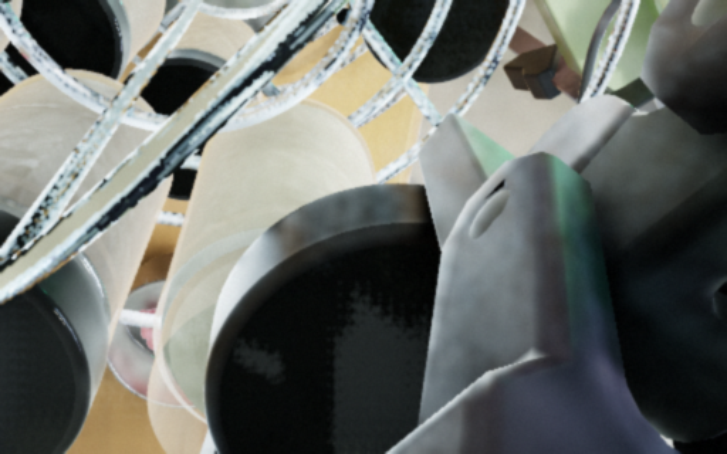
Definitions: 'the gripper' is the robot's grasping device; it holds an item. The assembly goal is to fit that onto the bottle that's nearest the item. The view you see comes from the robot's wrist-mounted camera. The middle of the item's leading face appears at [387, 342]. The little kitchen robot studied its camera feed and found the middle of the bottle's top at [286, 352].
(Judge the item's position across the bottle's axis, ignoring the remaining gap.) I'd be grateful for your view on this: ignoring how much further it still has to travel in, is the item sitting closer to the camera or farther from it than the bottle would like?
closer
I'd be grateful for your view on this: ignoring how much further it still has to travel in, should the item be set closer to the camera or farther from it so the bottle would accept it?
farther
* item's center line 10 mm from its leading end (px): [397, 389]
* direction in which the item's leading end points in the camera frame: [-0.09, -0.42, 0.90]
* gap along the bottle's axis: 20.7 mm
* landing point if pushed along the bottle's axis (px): [371, 266]
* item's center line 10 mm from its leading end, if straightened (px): [397, 390]
